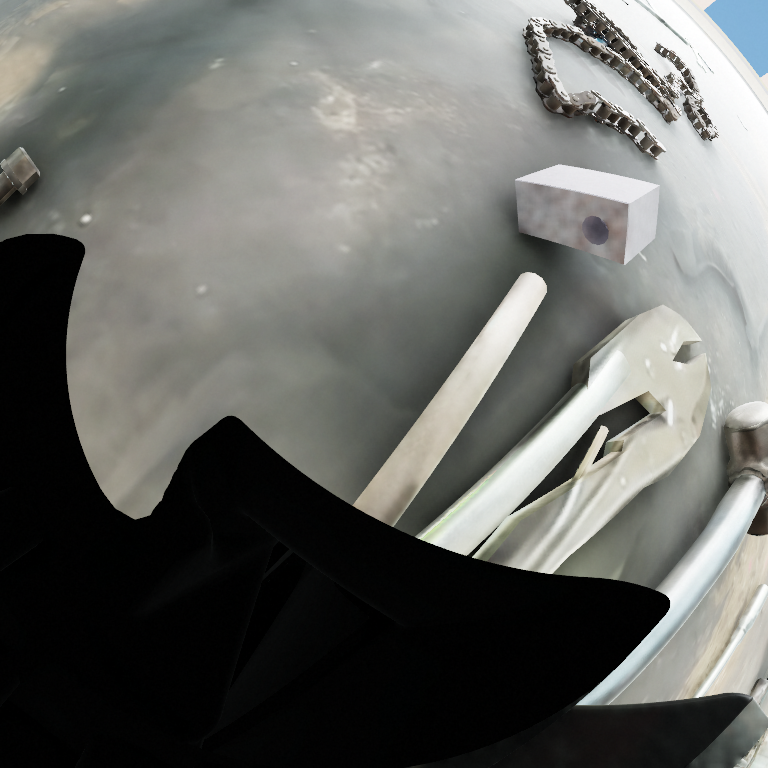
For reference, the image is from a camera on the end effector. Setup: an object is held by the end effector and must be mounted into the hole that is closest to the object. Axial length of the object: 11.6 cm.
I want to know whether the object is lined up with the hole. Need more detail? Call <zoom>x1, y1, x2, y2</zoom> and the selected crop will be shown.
<zoom>450, 160, 680, 390</zoom>
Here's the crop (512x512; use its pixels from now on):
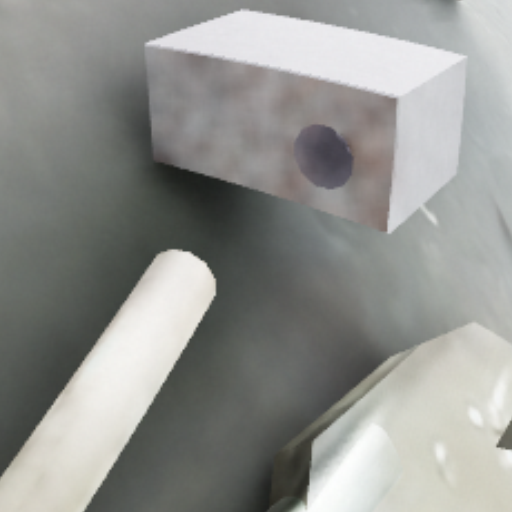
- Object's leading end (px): [186, 274]
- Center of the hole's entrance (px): [323, 157]
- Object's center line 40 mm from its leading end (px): [57, 472]
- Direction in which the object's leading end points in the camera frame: [0.59, -0.71, 0.38]
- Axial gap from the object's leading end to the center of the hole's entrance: 36.1 mm
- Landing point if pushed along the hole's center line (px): [304, 193]
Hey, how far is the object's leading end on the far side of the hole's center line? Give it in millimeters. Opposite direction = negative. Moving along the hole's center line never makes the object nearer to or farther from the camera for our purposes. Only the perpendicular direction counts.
7.6
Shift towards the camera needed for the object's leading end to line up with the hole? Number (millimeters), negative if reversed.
7.6
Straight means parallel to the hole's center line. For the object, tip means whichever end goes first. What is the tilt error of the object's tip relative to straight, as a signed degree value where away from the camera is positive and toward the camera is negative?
+5°
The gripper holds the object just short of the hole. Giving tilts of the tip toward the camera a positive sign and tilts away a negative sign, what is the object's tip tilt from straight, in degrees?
-5°
